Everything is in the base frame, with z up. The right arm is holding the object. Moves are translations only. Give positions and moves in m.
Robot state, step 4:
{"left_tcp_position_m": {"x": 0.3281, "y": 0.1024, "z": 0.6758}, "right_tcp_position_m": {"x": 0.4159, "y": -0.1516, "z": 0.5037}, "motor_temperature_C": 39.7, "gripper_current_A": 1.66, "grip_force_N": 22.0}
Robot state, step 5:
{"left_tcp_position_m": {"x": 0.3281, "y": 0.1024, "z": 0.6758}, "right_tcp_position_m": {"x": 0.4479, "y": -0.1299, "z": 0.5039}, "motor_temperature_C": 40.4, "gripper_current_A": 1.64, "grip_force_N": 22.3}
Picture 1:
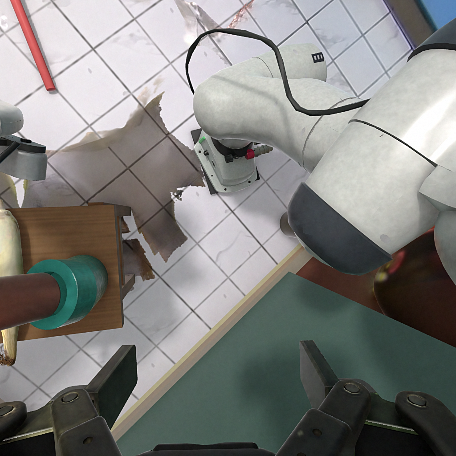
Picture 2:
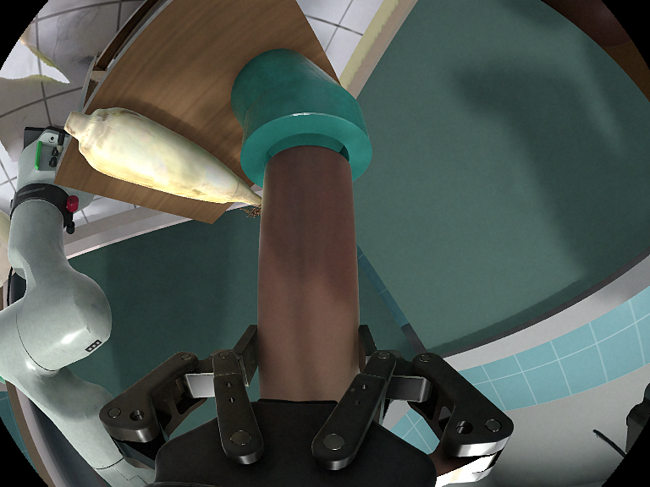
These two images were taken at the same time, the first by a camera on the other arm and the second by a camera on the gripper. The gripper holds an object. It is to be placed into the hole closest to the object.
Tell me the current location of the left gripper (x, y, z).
{"x": 0.3281, "y": 0.1024, "z": 0.6758}
